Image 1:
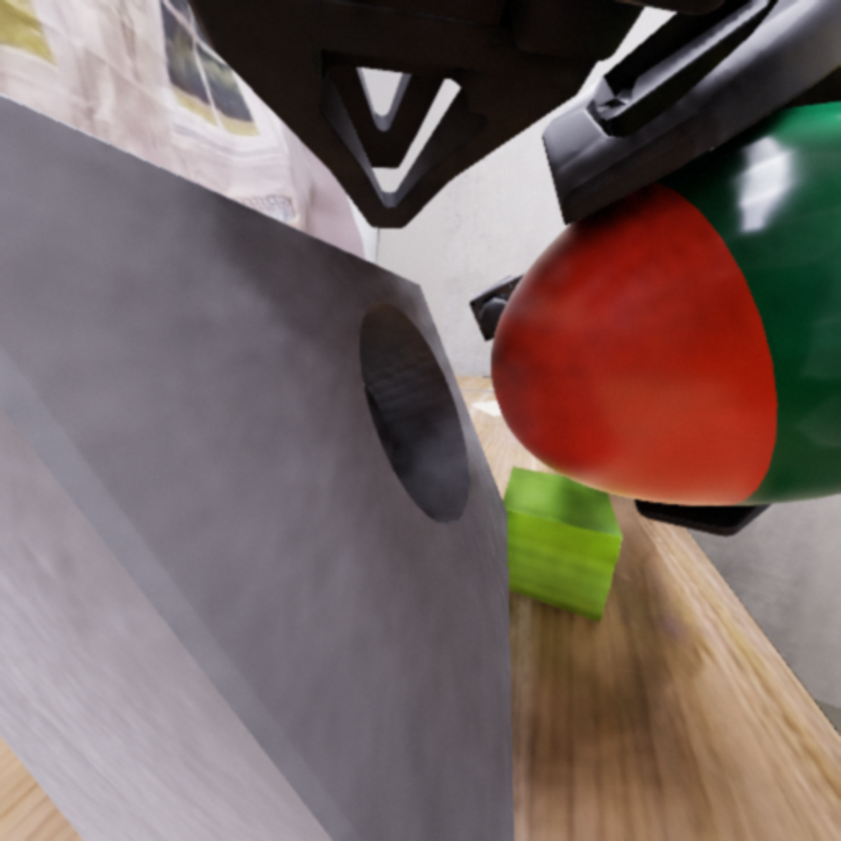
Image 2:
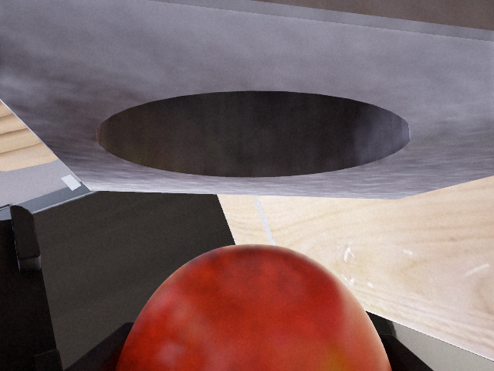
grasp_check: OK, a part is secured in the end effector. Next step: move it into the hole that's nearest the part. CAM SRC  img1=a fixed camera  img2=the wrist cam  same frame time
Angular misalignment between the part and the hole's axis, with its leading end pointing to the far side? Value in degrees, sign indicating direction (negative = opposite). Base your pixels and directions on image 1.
0

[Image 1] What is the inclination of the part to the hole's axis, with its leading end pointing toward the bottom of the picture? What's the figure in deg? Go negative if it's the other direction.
0

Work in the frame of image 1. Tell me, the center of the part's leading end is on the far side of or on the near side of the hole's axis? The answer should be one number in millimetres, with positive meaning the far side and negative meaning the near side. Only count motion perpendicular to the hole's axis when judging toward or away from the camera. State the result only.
-8.0

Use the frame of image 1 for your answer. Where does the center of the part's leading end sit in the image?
[497, 401]

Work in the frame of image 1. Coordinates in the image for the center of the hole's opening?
[429, 409]

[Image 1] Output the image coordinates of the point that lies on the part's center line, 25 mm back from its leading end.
[617, 362]

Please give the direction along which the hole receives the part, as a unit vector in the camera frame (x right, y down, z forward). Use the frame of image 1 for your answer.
[-0.88, 0.29, 0.37]

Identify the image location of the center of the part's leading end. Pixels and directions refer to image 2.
[253, 243]

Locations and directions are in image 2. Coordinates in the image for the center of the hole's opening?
[252, 149]

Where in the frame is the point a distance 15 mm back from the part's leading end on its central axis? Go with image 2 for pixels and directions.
[253, 312]

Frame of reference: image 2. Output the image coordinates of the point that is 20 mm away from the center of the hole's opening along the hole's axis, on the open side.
[253, 243]

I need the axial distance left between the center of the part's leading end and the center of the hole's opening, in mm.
19.7

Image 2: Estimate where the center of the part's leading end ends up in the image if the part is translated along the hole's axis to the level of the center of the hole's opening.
[252, 158]

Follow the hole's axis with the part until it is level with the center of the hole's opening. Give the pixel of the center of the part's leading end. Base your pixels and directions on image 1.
[424, 425]
